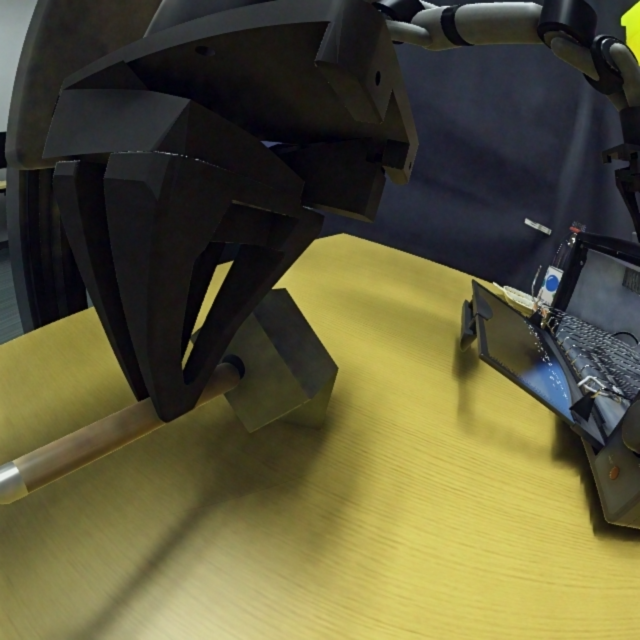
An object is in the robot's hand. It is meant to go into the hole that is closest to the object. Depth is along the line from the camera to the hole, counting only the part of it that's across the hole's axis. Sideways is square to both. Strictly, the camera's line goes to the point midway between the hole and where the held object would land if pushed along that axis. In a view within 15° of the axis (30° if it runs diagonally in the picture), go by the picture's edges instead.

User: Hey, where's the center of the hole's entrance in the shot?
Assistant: (233, 367)

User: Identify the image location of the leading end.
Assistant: (230, 374)

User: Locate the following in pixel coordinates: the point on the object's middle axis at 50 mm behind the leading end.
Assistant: (149, 415)

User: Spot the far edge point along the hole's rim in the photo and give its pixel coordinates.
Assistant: (223, 372)

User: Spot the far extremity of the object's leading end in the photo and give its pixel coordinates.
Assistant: (221, 378)

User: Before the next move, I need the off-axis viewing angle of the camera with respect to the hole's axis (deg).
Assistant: 36°

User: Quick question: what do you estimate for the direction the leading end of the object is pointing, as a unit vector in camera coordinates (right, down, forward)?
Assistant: [0.31, -0.13, 0.94]

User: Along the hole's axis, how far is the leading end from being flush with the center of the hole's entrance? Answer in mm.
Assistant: 2 mm

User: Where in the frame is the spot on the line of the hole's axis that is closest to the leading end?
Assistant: (230, 369)

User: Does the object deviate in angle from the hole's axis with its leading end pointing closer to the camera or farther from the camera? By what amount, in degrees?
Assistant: Closer, 1°

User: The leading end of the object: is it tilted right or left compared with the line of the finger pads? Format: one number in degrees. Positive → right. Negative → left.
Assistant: -3

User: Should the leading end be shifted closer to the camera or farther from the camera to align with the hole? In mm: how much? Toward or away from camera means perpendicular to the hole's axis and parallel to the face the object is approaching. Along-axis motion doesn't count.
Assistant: Closer, 1 mm

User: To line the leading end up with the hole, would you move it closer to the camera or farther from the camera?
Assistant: Closer

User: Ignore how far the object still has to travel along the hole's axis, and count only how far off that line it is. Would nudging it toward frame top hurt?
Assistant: No

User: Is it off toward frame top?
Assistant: No

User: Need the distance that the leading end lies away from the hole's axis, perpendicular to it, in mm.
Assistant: 3 mm

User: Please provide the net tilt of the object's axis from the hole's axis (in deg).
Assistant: 1°
